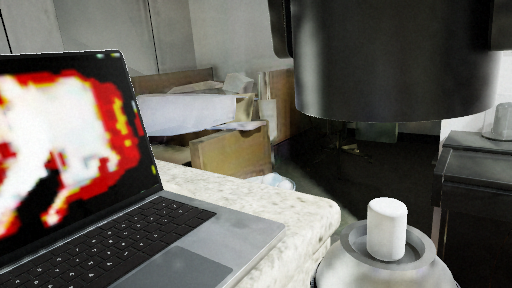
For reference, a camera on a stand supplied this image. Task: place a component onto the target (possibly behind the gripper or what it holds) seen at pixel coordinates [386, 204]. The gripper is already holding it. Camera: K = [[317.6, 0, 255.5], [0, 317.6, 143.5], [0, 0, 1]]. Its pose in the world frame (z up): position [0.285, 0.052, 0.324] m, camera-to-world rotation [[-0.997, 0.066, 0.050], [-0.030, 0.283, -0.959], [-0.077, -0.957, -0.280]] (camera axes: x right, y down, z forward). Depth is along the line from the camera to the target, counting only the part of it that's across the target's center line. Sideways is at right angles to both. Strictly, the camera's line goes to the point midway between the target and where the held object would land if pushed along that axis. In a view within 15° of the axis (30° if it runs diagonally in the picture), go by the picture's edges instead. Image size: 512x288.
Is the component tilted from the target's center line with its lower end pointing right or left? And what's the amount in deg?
0°
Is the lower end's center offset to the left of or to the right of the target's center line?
left
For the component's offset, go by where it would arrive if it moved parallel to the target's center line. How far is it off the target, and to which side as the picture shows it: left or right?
1.7 mm to the left
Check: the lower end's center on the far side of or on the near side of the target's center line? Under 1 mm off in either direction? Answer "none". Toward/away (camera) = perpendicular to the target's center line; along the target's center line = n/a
near side
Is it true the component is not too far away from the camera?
Yes
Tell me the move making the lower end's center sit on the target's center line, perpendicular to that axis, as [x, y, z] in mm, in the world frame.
[-2.7, -2.6, 0.0]
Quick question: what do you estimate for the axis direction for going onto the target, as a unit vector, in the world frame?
[0.00, 0.00, -1.00]
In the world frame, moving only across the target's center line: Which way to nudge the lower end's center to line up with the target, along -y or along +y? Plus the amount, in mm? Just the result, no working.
2.6 mm -y
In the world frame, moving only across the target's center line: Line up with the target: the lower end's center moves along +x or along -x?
-x
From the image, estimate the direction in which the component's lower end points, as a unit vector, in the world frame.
[-0.02, -0.02, -1.00]
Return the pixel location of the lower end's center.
(385, 101)
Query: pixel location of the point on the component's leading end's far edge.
(386, 87)
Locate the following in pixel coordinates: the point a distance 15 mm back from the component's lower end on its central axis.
(386, 47)
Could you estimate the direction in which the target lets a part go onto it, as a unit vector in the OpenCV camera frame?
[0.08, 0.96, 0.28]
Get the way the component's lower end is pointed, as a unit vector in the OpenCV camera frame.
[0.09, 0.95, 0.30]
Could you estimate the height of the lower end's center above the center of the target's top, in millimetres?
34.4
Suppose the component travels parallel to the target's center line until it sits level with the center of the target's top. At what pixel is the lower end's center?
(381, 208)
